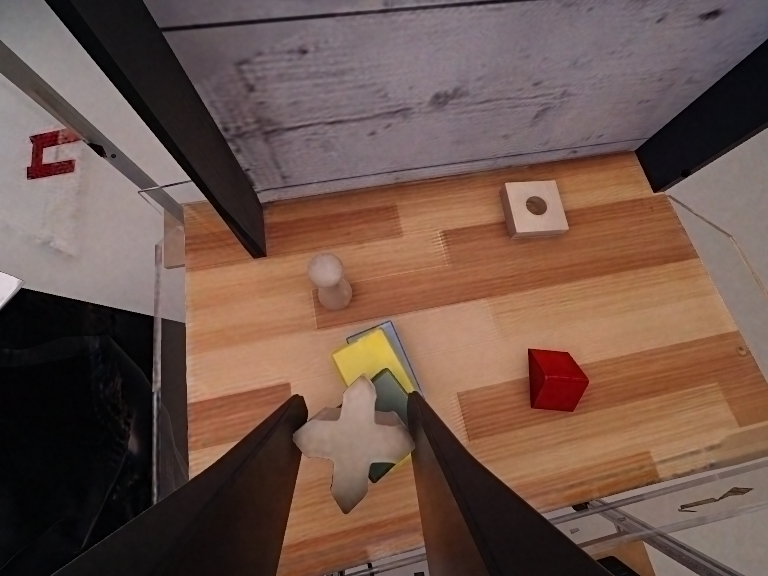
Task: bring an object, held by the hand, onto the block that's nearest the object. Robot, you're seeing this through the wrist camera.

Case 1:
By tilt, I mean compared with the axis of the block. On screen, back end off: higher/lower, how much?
Lower, 2°
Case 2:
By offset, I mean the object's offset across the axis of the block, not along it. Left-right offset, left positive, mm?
8 mm
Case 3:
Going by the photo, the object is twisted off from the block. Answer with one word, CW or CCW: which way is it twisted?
CCW
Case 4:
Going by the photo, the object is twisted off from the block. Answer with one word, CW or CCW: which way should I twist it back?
CW
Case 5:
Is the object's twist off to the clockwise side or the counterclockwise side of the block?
counterclockwise
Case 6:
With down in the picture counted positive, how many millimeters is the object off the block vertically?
-1 mm
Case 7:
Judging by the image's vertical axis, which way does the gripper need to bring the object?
Down
